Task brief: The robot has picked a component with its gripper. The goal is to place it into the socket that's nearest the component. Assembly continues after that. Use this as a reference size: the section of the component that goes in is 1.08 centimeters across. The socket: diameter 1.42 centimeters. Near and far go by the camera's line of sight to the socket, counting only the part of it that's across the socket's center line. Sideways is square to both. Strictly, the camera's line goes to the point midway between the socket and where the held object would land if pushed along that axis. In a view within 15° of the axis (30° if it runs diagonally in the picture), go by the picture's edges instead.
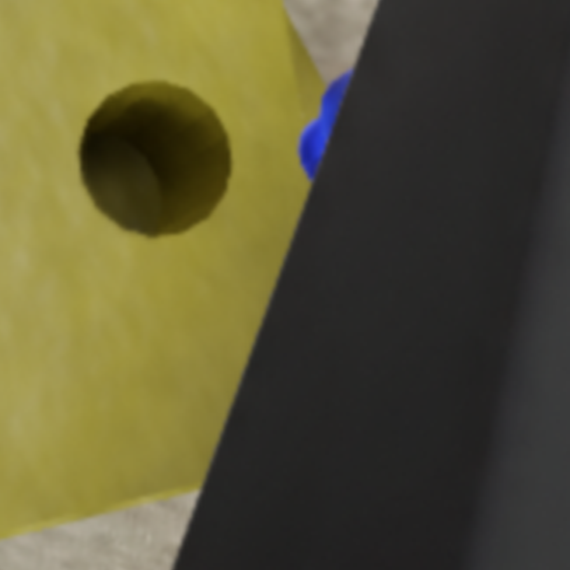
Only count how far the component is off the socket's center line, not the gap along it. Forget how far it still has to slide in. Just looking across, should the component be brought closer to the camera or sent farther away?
closer
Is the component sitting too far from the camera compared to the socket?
Yes
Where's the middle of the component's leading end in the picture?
(330, 157)
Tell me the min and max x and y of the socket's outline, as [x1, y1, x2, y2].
[78, 80, 232, 237]
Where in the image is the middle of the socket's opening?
(157, 157)
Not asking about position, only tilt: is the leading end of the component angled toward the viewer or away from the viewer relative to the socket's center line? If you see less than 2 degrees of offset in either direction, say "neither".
Toward
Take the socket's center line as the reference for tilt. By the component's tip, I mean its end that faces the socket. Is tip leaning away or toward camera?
toward
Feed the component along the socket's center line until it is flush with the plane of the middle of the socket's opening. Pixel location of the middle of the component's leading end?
(242, 204)
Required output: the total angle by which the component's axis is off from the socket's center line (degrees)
18
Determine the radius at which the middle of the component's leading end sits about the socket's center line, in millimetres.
9.1
